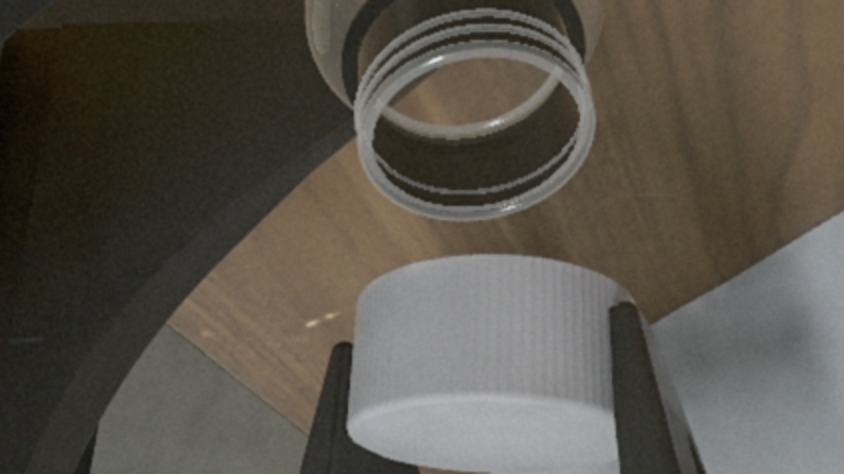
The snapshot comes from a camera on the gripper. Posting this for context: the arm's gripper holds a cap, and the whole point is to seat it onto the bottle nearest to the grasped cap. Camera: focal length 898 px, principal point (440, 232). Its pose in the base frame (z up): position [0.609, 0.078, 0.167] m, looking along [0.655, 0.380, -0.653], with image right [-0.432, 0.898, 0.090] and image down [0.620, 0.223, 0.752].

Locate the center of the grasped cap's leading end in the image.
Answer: (487, 307)
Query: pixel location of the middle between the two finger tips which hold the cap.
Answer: (499, 337)
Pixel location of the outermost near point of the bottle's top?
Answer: (462, 48)
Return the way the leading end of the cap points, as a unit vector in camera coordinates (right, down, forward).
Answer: [0.04, -0.89, 0.45]
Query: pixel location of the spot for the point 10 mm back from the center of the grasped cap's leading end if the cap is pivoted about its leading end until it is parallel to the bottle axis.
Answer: (497, 371)
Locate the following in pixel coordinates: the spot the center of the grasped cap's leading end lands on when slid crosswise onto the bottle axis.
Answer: (494, 245)
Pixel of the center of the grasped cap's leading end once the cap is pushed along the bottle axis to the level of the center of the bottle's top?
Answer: (472, 208)
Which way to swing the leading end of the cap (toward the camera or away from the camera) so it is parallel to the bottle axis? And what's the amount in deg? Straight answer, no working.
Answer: 13 degrees away
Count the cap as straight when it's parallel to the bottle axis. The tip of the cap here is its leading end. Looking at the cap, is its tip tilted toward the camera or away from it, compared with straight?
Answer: toward
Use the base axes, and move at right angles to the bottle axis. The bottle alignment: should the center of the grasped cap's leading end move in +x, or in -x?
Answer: -x
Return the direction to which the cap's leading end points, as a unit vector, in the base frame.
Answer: [-0.27, 0.01, -0.96]
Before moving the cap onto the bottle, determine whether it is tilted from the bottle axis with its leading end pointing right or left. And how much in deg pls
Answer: 9 degrees right
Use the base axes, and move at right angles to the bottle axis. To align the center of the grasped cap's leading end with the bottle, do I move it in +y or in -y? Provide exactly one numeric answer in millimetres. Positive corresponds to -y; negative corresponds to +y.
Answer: 5
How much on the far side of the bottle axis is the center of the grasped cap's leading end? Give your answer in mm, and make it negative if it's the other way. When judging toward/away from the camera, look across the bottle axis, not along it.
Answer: 13
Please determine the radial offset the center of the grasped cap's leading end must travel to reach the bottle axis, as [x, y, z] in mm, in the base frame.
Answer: [-11.7, -5.3, 0.0]
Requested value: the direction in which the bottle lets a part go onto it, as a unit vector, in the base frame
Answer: [0.00, 0.00, -1.00]
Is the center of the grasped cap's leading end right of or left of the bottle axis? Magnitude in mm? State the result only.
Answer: 2 mm left
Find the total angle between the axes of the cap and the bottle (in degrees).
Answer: 16
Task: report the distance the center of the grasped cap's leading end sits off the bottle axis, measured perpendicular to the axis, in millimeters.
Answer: 13
